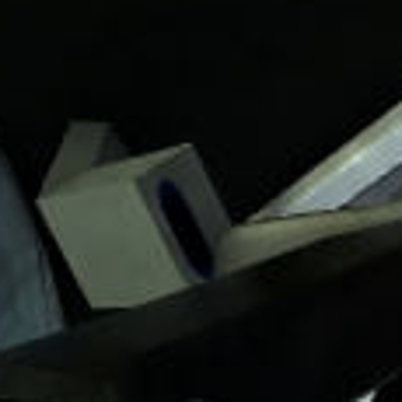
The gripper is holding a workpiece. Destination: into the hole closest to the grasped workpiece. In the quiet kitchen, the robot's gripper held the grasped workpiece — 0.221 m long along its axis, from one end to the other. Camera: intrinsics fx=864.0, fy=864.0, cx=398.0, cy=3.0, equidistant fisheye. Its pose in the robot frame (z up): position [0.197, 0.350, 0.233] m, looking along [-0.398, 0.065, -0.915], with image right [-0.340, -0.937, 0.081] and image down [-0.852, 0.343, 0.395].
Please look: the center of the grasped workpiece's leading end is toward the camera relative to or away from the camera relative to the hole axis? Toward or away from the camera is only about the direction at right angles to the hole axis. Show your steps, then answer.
Leading end at (224, 271), hole at (186, 230)
Gap along the axis ≈ 5.4 mm
Pushed straight in, it lands at (210, 272)
Its miss has a component of 18.1 px away from the camera
Scale that way ≈ 3.22 px/mm
Offset = 18.1 / 3.22 = 5.6 mm
=> Away

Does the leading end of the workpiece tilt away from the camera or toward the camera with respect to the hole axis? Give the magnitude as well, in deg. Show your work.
If it were straight, the workpiece would be seen about 39° from end-on
It's seen about 41° from end-on
Its back end leans 41 - 39 = 2° away from the camera, so its leading end points toward the camera
=> Toward, 2 deg

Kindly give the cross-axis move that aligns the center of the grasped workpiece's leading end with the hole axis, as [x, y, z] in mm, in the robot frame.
[11.8, 1.0, -3.3]

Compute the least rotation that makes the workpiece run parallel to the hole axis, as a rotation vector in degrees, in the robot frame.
[-4, -2, -1]

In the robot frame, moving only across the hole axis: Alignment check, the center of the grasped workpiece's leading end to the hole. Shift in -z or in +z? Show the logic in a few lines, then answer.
Move down in the image ≈ -10.9 mm, along [-0.77, 0.17, 0.62]
Move away from the camera ≈ -5.6 mm, along [-0.61, -0.50, -0.62]
z: -10.9 × 0.62 + -5.6 × -0.62 = -3.3 mm
=> -z

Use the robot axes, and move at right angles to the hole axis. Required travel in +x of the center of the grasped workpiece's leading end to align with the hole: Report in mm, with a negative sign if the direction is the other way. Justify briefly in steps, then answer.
Move down in the image ≈ -10.9 mm, along [-0.77, 0.17, 0.62]
Move away from the camera ≈ -5.6 mm, along [-0.61, -0.50, -0.62]
x: -10.9 × -0.77 + -5.6 × -0.61 = 11.8 mm
=> 11.8

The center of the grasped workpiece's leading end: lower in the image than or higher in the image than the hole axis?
Lower
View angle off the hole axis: 37 deg
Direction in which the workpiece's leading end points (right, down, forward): [-0.77, 0.34, 0.54]
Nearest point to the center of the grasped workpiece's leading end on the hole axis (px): (199, 228)
